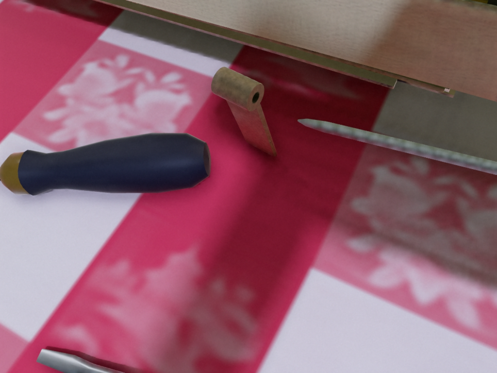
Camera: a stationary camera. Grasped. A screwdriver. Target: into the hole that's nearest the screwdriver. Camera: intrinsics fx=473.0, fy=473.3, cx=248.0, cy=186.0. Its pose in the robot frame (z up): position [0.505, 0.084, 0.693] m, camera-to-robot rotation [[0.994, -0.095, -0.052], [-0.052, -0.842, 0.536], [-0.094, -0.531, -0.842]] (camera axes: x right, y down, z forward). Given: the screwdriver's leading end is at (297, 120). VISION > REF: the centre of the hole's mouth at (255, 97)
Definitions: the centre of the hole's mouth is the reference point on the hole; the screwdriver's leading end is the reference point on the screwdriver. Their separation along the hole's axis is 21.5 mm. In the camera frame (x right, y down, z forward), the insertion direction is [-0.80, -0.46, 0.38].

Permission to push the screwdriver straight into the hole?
No. Swing the screwdriver's back end 11° down in the image, pivoting on its leading end. Shift the screwdriver 1 mm up in the image and 1 mm closer to the camera. Then push it straight in.
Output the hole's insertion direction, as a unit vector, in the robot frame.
[-0.77, 0.63, 0.00]
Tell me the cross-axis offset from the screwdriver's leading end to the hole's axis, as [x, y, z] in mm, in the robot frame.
[-0.1, -0.1, 1.7]
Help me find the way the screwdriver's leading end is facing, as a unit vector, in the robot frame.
[-0.87, 0.49, -0.10]
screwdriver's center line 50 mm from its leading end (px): (420, 149)
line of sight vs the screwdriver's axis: 70°
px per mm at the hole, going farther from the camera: 1.0
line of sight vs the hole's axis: 63°
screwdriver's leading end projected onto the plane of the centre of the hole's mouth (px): (256, 100)
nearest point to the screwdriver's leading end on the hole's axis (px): (297, 117)
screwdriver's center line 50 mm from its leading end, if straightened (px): (409, 174)
